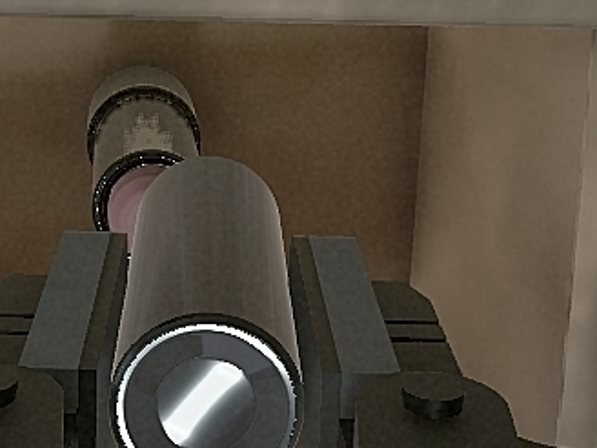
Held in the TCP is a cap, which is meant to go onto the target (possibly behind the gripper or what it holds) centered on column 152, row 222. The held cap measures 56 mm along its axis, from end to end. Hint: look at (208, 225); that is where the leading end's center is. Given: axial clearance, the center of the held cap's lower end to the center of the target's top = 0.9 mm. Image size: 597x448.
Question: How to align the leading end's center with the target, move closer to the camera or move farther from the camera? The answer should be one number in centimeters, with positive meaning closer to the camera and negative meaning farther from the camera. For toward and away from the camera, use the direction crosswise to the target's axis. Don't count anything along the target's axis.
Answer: 0.14
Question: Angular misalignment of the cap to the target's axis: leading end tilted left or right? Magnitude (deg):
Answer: 4 degrees right
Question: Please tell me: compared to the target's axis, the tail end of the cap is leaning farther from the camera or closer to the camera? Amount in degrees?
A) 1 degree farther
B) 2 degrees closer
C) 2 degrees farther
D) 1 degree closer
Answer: C
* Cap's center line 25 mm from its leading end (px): (207, 292)
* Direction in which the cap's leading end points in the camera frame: [-0.03, -0.17, 0.99]
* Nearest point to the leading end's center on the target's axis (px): (152, 224)
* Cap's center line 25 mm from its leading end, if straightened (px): (221, 283)
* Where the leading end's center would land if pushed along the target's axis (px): (207, 223)
